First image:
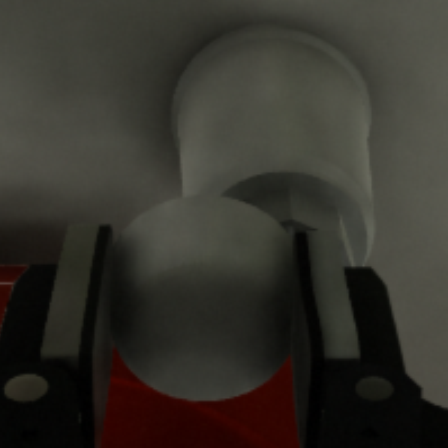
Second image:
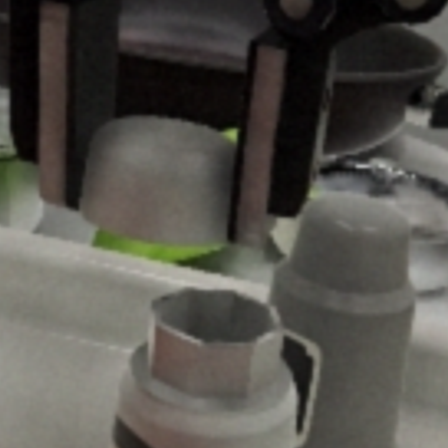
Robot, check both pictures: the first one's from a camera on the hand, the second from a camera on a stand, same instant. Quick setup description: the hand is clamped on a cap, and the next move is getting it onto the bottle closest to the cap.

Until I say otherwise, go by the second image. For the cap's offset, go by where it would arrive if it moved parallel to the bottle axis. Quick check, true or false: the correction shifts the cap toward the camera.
True

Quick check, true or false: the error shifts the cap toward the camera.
False

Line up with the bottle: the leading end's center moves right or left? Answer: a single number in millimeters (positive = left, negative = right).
-12

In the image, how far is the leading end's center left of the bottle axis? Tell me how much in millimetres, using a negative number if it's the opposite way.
12
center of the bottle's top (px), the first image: (285, 282)
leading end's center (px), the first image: (205, 281)
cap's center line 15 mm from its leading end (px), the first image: (204, 334)
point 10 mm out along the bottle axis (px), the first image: (287, 314)
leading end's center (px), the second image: (165, 215)
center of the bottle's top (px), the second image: (218, 315)
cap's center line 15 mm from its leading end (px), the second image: (171, 139)
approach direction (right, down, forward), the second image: [-0.18, 0.85, 0.50]
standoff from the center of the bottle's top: 14 mm
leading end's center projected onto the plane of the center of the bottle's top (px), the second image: (160, 282)
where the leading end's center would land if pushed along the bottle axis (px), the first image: (206, 234)

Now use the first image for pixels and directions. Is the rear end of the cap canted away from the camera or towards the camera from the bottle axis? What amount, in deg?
towards, 1 degree

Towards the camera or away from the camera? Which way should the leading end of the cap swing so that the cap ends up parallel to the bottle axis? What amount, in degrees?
towards, 1 degree
